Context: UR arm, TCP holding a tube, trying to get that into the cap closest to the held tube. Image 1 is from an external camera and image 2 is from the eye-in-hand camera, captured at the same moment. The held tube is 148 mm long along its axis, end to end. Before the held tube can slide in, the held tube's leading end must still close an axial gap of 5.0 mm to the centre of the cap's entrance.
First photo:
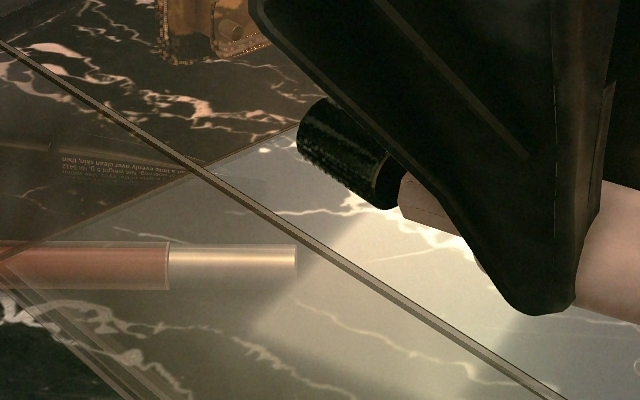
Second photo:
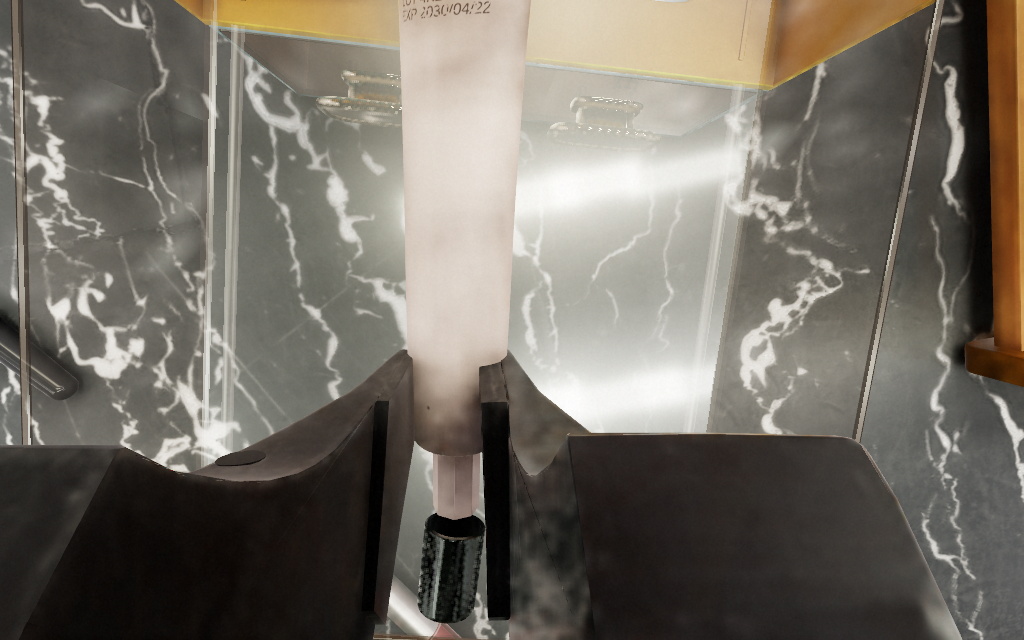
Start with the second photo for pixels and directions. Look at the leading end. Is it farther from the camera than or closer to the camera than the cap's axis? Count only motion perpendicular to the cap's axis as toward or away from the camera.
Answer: farther

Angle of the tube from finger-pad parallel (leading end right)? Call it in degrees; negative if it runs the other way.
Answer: -1

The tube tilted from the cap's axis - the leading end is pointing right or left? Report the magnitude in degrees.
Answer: right, 5 deg

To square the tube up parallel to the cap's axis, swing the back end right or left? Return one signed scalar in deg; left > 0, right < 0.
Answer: -5

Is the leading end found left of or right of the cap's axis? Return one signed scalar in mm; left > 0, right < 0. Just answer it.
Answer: 0.4

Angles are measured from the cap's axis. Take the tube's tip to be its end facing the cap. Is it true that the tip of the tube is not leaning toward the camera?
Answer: Yes

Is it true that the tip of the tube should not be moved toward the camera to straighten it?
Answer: No
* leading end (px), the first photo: (416,190)
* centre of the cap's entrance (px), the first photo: (399,174)
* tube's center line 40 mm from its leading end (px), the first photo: (579,240)
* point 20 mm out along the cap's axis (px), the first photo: (468,216)
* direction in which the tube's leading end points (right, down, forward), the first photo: [-0.73, -0.25, 0.64]
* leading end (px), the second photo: (456,505)
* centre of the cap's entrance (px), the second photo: (455,524)
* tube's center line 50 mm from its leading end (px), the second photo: (457,341)
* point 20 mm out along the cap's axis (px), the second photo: (463,457)
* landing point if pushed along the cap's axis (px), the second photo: (454,521)
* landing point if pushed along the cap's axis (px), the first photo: (399,180)
